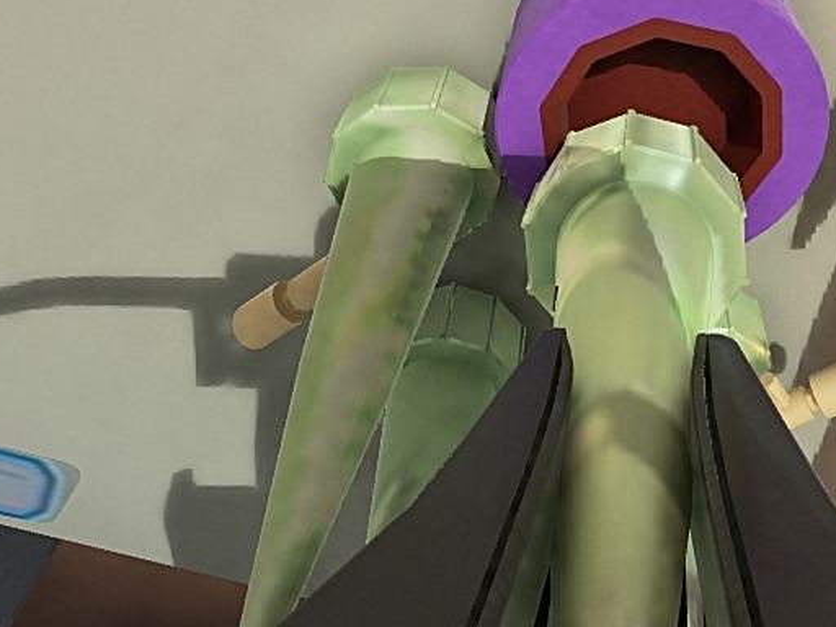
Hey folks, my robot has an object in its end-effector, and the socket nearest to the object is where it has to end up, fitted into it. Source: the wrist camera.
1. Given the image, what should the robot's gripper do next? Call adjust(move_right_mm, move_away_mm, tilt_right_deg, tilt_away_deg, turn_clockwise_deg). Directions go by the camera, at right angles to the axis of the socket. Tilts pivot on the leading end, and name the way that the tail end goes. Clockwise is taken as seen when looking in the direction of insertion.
adjust(5.1, -8.1, 2, 14, 0)
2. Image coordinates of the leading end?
(637, 210)
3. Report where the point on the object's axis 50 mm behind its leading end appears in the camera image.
(627, 409)
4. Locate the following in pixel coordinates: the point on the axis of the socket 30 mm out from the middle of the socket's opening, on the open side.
(678, 254)
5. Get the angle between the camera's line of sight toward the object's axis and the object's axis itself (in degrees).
22.4°
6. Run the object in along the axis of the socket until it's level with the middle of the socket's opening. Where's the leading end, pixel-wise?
(635, 177)
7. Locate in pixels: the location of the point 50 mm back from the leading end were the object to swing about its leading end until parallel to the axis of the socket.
(657, 506)
